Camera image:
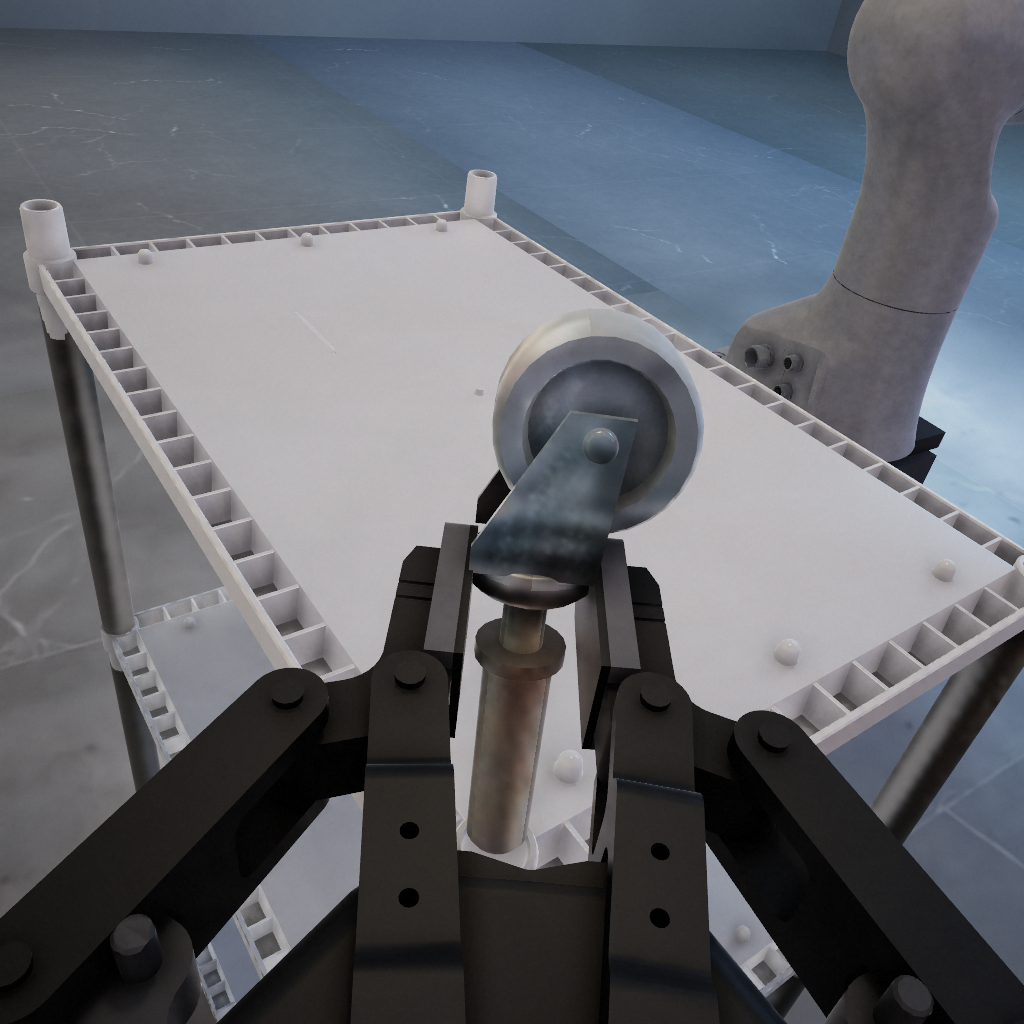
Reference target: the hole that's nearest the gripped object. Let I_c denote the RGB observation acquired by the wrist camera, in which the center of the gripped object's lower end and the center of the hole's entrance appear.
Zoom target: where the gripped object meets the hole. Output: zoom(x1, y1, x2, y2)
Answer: zoom(380, 670, 650, 940)
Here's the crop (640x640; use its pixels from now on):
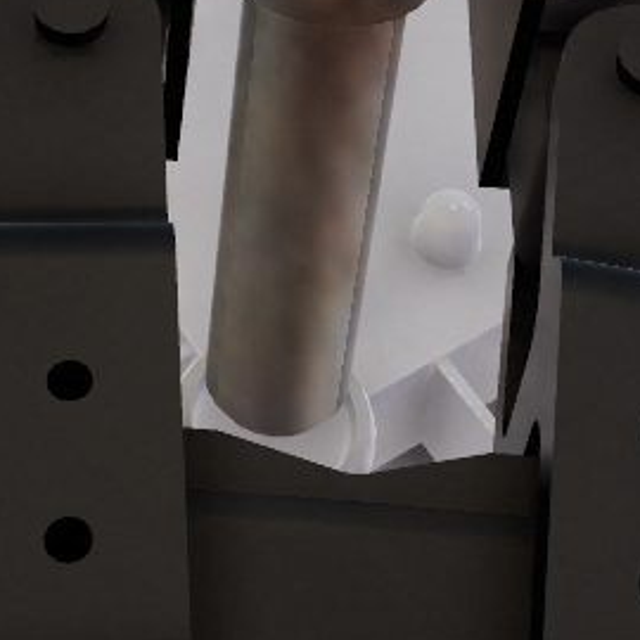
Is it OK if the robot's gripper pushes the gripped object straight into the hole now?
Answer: Not yet. Tilt the gripped object's rear end 14° towards the camera, pivoting on its bottom. Then guide it straight in.
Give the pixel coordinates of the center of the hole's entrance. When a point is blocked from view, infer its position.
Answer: [273, 416]
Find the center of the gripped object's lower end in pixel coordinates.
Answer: [274, 399]
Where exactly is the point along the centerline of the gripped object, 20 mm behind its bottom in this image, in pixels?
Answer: [303, 231]
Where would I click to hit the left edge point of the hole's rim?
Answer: [195, 399]
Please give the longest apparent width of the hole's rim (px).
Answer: 159
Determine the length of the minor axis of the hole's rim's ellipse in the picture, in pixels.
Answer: 141
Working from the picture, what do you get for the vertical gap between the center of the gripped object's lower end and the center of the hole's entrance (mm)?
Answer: 2.2
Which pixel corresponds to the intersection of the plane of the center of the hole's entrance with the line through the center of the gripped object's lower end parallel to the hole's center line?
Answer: [272, 412]
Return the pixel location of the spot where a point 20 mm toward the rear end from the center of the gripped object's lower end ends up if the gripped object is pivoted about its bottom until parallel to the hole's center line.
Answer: [301, 271]
